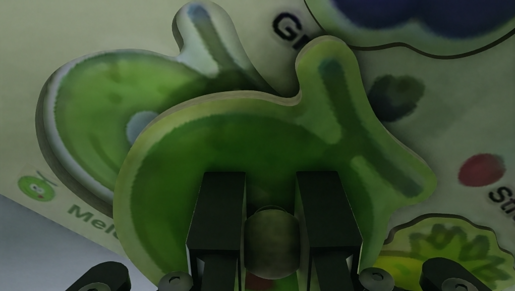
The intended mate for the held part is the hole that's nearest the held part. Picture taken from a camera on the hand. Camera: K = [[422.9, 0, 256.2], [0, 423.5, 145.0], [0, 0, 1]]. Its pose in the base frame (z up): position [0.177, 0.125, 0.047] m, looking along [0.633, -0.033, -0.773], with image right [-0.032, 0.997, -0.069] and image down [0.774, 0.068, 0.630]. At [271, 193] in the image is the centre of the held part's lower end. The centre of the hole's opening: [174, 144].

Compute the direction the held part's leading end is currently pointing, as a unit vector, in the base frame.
[0.21, -0.06, -0.97]

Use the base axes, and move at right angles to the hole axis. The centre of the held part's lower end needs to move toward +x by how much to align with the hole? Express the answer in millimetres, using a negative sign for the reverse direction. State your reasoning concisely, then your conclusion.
Move to the right ≈ -21.4 mm, along [0.17, 0.99, 0.00]
Move away from the viewer ≈ 2.2 mm, along [0.99, -0.17, 0.00]
x: -21.4 × 0.17 + 2.2 × 0.99 = -1.5 mm
So: -1.5

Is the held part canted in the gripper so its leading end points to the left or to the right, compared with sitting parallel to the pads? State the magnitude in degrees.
0°

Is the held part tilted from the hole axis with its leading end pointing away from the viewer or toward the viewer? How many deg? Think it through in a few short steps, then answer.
Leading end at [271, 193]
10 mm back along its center line: [273, 225]
If it were straight, that would be at [269, 234]
The difference has a component of 8.4 px toward the viewer
At about 3.78 px/mm, that's 8.4 / 3.78 = 2.2 mm
Its back end leans asin(2.2 / 10) = 13° that way, so its leading end points away from the viewer
So: 13° away

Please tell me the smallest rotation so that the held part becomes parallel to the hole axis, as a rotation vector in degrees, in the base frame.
[4, 12, 0]

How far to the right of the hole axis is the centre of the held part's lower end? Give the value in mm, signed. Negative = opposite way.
21.4

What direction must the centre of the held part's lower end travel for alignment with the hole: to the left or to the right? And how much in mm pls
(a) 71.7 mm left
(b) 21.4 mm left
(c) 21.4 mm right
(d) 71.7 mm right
b

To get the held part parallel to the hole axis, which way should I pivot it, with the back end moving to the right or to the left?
left

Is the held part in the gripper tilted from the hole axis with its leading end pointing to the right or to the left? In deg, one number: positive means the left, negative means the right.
2

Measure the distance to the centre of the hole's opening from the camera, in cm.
9.3 cm

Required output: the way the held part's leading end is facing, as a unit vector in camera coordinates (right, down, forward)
[0.00, -0.45, 0.89]

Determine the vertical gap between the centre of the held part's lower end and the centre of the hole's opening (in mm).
11.3

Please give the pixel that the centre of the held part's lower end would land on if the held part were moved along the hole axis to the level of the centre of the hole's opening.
[273, 156]
